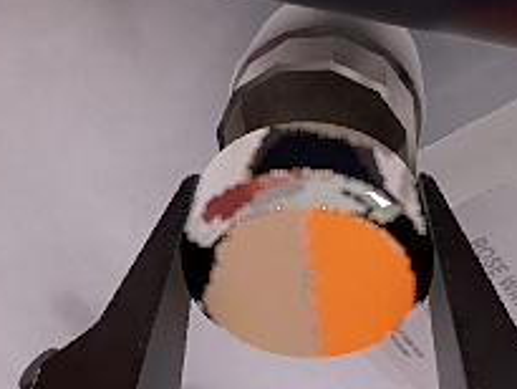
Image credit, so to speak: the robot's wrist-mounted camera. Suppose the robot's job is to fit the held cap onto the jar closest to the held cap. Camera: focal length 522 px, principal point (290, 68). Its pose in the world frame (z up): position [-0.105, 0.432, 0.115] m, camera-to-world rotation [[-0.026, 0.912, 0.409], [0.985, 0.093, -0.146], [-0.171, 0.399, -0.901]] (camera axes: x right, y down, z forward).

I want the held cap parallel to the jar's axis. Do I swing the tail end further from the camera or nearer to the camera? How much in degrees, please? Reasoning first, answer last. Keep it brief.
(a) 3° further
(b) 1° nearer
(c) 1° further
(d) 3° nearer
Leading end at (307, 217)
10 mm back along its center line: (306, 262)
If it were straight, that would be at (298, 258)
The difference has a component of 2.3 px further from the camera
At about 4.76 px/mm, that's 2.3 / 4.76 = 0.5 mm
Its tail end leans asin(0.5 / 10) = 3° that way, so its leading end points nearer to the camera
So: d
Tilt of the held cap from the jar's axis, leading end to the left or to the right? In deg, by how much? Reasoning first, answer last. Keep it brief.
Leading end at (307, 217)
10 mm back along its center line: (306, 262)
If it were straight, that would be at (298, 258)
The difference has a component of 8.3 px to the right
At about 6.34 px/mm, that's 8.3 / 6.34 = 1.3 mm
Its tail end leans asin(1.3 / 10) = 7° that way, so its leading end points to the left
So: 7° left
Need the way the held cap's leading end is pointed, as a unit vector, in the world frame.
[-0.07, -0.12, -0.99]
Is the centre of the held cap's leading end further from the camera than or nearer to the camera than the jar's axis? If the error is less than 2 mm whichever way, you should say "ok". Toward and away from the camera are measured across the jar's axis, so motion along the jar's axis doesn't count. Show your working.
Leading end at (307, 217), jar at (314, 153)
Gap along the axis ≈ 5.1 mm
Pushed straight on, it lands at (311, 199)
Its miss has a component of 45.0 px further from the camera
Scale that way ≈ 4.56 px/mm
Offset = 45.0 / 4.56 = 9.9 mm
So: further
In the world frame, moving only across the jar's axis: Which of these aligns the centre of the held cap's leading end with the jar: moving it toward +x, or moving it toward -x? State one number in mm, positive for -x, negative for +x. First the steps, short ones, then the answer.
Move to the right ≈ -1.2 mm, along [0.14, 0.99, 0.00]
Move further from the camera ≈ -9.9 mm, along [0.99, -0.14, 0.00]
x: -1.2 × 0.14 + -9.9 × 0.99 = -10.0 mm
So: 10.0
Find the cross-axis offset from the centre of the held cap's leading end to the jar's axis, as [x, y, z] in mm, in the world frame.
[-9.9, 0.1, 0.0]
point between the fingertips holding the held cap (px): (307, 179)
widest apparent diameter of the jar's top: 203 px
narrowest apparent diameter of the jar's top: 170 px
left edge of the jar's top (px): (217, 130)
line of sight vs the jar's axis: 34°
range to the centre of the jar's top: 9.3 cm
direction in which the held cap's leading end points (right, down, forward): [0.05, -0.47, 0.88]
